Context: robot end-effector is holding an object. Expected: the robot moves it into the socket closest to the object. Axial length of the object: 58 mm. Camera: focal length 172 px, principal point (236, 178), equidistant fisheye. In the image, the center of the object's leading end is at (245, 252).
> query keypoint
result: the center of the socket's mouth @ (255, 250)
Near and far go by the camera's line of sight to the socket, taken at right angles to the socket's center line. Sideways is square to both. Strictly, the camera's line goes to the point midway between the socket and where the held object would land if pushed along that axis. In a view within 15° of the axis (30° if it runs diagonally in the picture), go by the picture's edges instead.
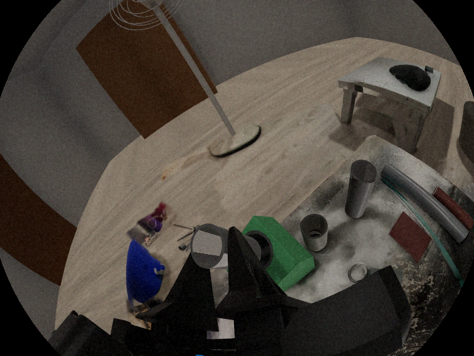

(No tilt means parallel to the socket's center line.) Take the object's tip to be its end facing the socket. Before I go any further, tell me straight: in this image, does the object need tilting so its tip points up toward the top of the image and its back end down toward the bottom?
Yes
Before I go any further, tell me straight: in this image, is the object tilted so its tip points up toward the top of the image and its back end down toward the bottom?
No
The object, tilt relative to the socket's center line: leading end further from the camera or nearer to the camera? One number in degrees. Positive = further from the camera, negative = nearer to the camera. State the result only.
13.1
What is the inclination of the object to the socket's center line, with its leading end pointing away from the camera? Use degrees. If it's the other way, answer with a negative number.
13.1
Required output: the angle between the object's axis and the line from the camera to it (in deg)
30.0
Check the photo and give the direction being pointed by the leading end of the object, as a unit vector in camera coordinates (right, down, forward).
[0.54, 0.43, 0.73]
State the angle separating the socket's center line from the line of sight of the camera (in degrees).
39.0
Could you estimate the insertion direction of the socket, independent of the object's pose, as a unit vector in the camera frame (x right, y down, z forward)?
[0.70, 0.22, 0.68]
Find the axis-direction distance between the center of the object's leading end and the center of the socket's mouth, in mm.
17.2
